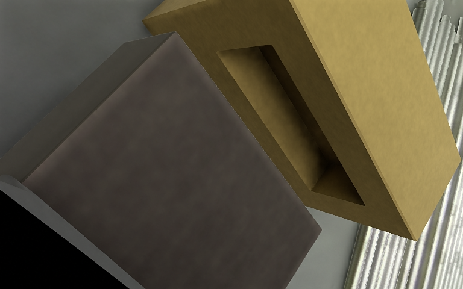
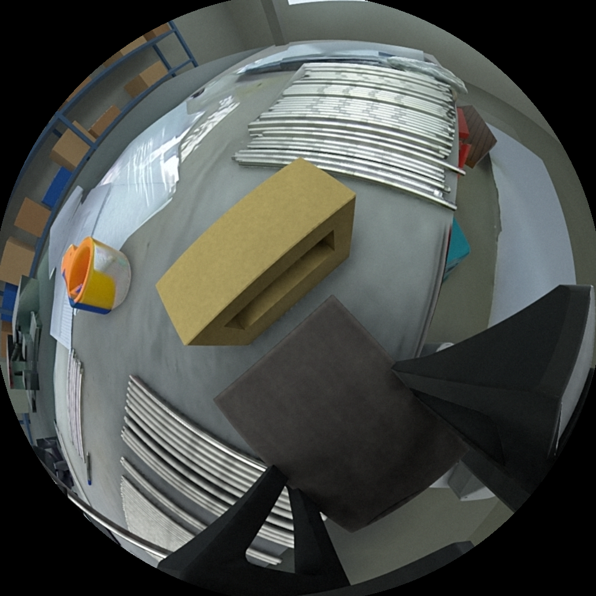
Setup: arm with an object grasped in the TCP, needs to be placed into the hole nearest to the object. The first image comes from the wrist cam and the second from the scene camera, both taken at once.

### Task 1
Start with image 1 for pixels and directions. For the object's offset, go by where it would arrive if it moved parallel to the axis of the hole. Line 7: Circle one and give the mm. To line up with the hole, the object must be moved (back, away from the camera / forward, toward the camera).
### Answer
Back, away from the camera, 21.5 mm

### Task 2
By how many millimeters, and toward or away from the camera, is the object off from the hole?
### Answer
21.5 mm toward the camera.

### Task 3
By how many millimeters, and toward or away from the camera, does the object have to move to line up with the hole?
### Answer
21.5 mm away from the camera.

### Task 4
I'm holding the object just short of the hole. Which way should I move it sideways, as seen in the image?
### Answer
Right.

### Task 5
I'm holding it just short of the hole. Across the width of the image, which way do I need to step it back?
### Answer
To the right.
